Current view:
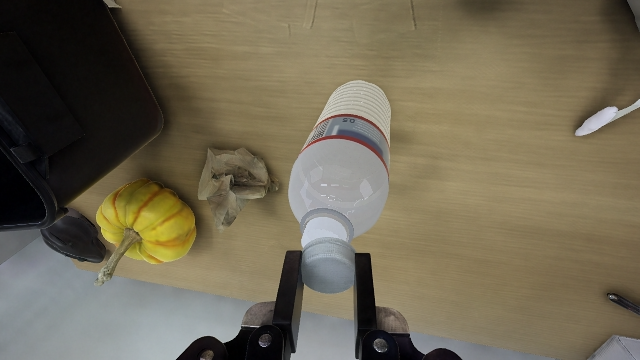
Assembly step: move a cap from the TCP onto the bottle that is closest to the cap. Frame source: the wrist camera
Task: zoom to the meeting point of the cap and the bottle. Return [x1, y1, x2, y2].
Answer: [290, 190, 400, 300]
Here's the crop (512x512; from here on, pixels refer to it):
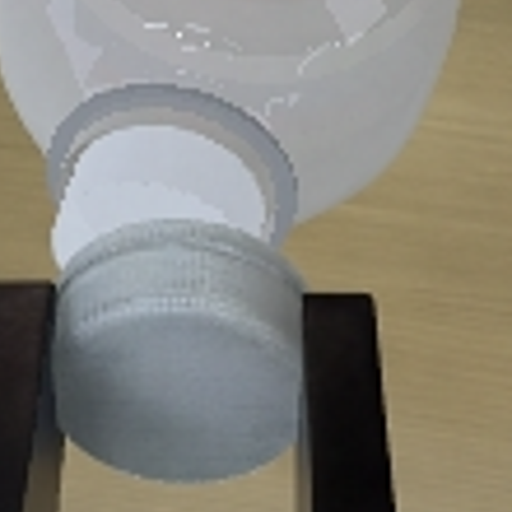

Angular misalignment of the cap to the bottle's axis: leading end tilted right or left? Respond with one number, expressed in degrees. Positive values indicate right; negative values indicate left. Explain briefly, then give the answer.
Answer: Leading end at [182, 315]
10 mm back along its center line: [178, 391]
If it were straight, that would be at [165, 391]
The difference has a component of 12.8 px right
At about 10.06 px/mm, that's 12.8 / 10.06 = 1.3 mm
Its rear end leans asin(1.3 / 10) = 7° that way, so its leading end points left
Final answer: -7
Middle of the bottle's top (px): [150, 258]
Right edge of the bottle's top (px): [251, 285]
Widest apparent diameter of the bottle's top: 204 px
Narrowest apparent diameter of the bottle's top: 140 px
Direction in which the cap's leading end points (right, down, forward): [0.07, -0.54, 0.84]
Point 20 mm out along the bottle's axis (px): [110, 409]
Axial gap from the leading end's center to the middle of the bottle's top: 4.8 mm
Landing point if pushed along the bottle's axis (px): [190, 281]
